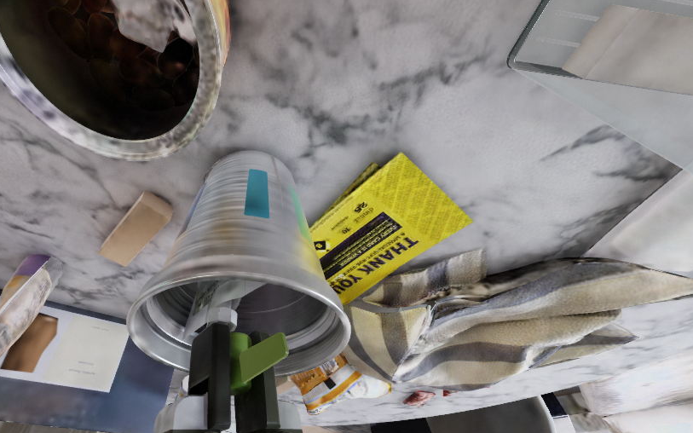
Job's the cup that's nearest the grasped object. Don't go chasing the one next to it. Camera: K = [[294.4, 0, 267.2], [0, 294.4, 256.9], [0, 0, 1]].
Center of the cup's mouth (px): x=240, y=341
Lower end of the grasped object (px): x=230, y=338
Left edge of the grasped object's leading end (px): x=209, y=341
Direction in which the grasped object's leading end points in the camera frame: [-0.17, -0.76, 0.63]
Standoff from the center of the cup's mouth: 2.1 mm
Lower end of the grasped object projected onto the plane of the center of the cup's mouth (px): x=230, y=334
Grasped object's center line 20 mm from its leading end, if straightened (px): x=225, y=385
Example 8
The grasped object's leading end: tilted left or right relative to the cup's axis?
Left
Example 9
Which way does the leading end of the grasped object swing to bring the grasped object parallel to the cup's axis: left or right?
Right
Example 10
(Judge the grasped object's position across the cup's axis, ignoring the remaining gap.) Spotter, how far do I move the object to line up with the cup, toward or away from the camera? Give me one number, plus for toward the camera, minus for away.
-5.7 mm
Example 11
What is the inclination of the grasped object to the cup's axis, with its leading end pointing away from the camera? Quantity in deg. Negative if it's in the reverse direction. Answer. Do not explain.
-2
